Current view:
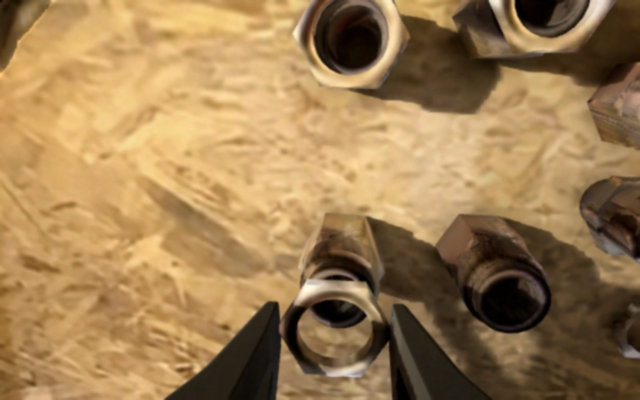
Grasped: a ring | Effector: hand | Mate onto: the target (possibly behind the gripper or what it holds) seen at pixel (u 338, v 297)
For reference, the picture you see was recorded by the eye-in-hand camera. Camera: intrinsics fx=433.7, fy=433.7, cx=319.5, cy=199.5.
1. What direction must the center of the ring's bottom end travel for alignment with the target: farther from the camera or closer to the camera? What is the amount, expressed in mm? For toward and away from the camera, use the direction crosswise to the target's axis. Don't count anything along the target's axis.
Farther, 1.9 mm

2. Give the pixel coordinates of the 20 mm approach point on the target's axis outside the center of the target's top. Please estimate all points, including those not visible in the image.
(335, 334)

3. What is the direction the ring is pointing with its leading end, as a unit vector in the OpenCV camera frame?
[0.05, -0.26, 0.97]

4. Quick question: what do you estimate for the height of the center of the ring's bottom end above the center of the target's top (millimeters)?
18.7 mm

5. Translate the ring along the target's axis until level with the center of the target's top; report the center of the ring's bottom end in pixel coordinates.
(338, 291)
